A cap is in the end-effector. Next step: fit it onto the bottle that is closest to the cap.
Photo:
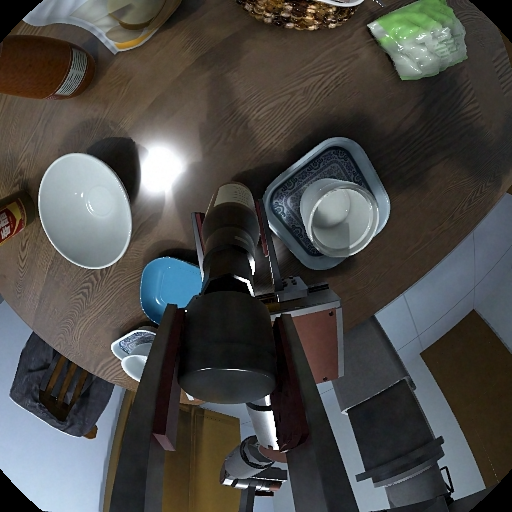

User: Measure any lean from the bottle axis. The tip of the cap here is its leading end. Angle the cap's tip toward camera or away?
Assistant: away

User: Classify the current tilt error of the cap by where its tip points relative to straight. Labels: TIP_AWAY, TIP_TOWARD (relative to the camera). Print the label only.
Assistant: TIP_TOWARD

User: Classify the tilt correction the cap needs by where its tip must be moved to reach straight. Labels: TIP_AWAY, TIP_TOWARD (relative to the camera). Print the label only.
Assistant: TIP_AWAY

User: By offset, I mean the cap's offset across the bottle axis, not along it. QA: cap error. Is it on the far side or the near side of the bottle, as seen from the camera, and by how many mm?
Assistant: Near side, 8.3 mm
